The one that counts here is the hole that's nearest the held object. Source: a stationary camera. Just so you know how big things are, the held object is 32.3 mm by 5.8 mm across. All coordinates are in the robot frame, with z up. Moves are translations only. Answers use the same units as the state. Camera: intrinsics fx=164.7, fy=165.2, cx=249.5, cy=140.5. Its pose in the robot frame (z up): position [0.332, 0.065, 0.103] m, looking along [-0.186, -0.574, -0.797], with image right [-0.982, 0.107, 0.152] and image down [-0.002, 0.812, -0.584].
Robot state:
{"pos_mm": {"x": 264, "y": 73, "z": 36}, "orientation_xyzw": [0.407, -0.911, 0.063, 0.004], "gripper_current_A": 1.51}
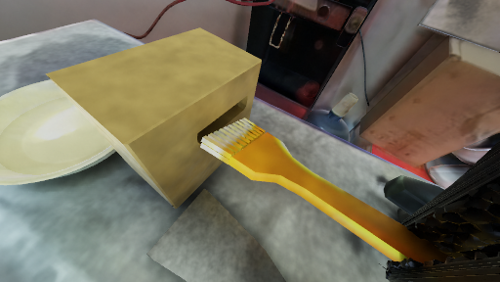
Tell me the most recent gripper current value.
1.51 A
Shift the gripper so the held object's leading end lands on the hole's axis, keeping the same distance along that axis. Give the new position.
{"x": 261, "y": 70, "z": 38}
